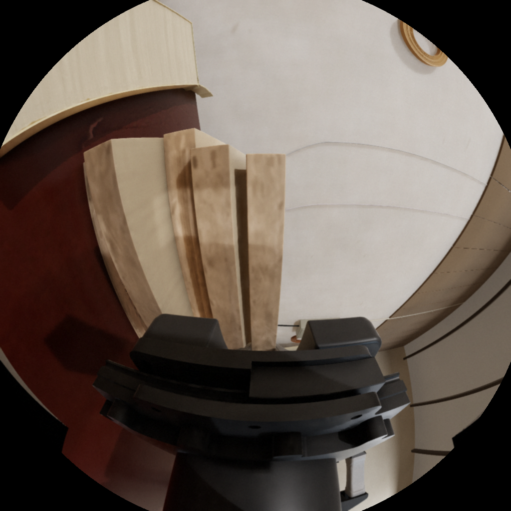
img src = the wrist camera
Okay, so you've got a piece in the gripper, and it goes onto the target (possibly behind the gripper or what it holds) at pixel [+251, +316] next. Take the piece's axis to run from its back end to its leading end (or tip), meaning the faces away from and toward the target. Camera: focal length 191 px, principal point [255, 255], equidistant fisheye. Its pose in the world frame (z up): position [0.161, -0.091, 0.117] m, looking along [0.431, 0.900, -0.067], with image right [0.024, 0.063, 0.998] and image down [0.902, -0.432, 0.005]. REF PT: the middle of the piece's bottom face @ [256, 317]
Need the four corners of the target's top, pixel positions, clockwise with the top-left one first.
[229, 142], [251, 158], [257, 353], [252, 416]

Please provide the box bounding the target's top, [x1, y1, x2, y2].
[229, 142, 257, 416]

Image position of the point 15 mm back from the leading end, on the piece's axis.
[271, 317]

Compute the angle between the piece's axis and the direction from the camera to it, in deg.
87°

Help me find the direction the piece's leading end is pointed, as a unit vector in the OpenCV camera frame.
[-1.00, -0.02, 0.06]

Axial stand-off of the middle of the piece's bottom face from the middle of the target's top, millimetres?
3.9 mm

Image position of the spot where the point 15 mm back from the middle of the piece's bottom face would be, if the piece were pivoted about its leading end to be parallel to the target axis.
[271, 317]

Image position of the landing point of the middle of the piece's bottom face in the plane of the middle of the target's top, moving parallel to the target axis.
[252, 317]

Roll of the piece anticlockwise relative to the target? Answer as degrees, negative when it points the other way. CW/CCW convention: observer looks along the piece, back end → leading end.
-1

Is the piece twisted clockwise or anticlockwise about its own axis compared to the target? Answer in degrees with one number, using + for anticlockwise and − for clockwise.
-1

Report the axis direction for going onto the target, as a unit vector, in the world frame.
[0.00, 0.00, -1.00]

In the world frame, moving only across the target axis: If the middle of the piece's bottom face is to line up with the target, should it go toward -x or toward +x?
-x

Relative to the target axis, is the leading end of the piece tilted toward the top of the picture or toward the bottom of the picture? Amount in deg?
up, 1°

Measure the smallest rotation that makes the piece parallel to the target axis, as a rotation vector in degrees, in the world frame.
[0, -1, 0]

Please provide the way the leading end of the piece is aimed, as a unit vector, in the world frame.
[-0.01, 0.00, -1.00]

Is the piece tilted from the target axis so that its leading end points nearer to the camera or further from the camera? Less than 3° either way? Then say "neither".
neither
